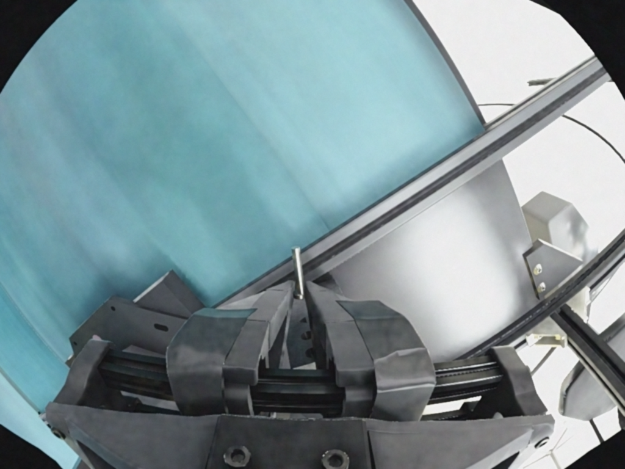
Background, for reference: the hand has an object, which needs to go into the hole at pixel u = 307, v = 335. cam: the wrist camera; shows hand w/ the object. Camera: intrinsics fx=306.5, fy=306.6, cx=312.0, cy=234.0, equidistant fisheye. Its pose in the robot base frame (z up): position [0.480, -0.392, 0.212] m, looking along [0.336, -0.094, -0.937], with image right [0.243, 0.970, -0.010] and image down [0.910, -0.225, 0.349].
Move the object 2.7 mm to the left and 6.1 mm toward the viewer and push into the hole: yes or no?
No. Tilt the object's back end 8° to the left, pivoting on its leading end. Then make that move, and guide it straight in.
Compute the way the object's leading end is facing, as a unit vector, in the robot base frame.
[0.99, -0.14, 0.01]
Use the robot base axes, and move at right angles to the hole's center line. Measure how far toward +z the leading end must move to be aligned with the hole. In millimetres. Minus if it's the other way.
6.5
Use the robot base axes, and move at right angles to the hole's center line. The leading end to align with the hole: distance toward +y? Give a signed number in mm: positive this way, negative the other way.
-1.3
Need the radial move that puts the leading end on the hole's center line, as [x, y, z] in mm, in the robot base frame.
[0.0, -1.3, 6.5]
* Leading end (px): (299,296)
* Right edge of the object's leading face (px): (305,295)
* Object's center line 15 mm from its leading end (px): (296,271)
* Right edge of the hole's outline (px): (313,333)
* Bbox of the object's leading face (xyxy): [293, 293, 306, 299]
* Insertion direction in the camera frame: [0.24, 0.91, 0.34]
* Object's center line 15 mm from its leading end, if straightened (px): (291,272)
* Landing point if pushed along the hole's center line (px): (309,327)
